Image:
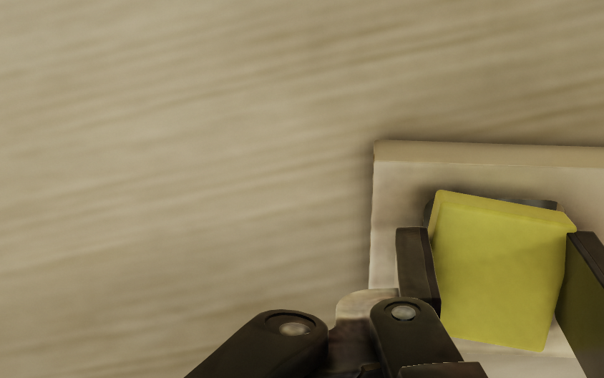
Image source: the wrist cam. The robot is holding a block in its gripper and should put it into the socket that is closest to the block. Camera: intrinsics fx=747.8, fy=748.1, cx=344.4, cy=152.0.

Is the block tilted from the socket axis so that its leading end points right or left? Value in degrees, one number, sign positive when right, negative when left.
-4
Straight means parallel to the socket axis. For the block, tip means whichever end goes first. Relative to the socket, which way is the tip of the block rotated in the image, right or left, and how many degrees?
Left, 4 degrees
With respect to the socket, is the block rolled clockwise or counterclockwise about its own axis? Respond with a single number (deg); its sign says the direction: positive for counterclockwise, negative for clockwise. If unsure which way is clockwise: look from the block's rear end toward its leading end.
-9
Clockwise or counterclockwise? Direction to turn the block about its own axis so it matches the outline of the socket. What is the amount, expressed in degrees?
Counterclockwise, 9 degrees
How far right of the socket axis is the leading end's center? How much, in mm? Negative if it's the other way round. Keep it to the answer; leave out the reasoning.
-0.5
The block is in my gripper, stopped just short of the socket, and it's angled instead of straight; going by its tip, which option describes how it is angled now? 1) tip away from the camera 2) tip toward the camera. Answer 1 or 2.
1
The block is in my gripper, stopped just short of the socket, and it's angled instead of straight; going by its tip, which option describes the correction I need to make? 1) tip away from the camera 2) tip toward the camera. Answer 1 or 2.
2
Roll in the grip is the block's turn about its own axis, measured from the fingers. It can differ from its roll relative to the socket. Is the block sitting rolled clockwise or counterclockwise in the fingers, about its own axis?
Clockwise
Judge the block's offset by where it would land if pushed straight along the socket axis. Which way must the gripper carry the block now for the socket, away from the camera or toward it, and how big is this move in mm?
Away from the camera, 4.9 mm.
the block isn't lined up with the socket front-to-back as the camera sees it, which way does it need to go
back, away from the camera
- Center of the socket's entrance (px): (488, 265)
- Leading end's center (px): (485, 261)
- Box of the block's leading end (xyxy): [408, 187, 565, 332]
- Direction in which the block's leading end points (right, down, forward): [0.01, -0.24, 0.97]
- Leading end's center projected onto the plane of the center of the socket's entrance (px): (482, 248)
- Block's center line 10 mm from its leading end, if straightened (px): (491, 285)
